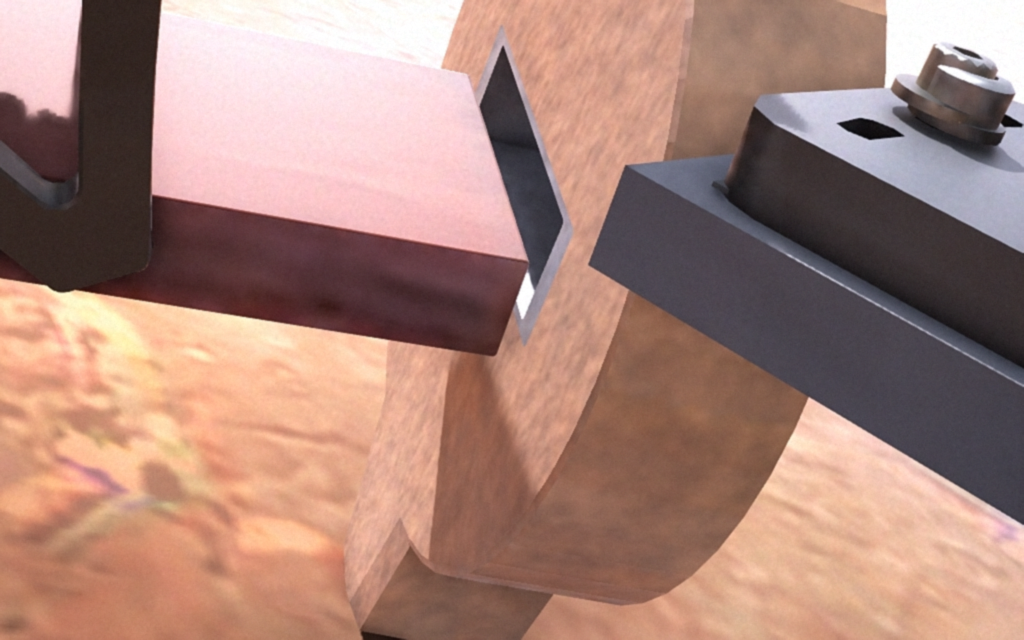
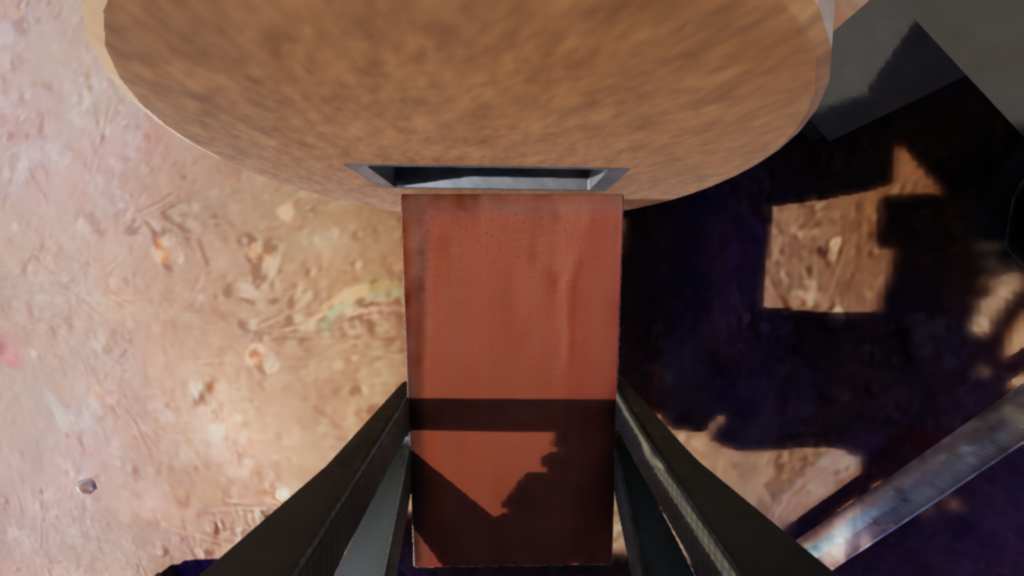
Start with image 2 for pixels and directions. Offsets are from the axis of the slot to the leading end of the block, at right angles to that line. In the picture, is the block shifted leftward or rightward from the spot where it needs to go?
It's shifted rightward.
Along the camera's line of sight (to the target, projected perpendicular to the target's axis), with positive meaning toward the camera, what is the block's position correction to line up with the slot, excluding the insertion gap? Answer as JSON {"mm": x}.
{"mm": 3.9}
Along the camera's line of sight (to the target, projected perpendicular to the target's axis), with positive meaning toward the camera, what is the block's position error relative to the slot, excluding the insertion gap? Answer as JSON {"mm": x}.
{"mm": -3.9}
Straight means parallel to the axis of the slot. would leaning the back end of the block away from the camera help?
no
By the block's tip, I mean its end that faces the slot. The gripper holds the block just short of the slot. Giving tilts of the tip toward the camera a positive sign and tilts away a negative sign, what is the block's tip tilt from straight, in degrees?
+3°
